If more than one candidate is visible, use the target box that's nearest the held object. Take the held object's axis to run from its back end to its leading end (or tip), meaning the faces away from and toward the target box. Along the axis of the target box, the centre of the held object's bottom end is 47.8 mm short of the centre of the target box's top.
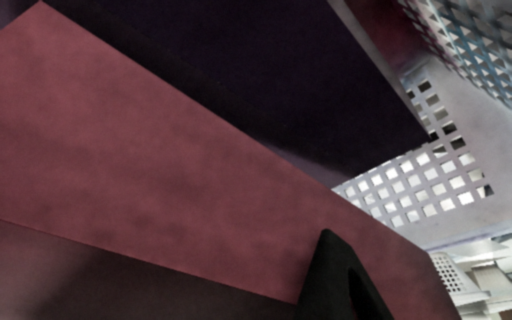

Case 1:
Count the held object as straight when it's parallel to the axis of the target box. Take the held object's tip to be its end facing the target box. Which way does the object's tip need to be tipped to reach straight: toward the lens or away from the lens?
Toward the lens, by 11.6°.

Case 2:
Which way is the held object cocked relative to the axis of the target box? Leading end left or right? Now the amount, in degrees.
Right, 1.5°

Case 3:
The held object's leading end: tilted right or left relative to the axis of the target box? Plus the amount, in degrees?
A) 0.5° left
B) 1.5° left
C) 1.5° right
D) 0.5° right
C

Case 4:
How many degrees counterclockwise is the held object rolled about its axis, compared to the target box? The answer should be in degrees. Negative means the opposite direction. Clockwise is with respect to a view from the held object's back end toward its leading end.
+2.2

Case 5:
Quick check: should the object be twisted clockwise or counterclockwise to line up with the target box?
clockwise

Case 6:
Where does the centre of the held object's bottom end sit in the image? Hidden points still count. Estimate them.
(278, 211)

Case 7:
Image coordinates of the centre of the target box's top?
(230, 137)

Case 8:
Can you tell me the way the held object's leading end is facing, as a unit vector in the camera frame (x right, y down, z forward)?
[-0.07, -0.71, 0.70]

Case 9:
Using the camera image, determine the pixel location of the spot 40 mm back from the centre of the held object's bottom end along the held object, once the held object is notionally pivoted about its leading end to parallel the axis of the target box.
(293, 304)

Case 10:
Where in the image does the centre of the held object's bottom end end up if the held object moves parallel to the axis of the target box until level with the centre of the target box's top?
(265, 132)
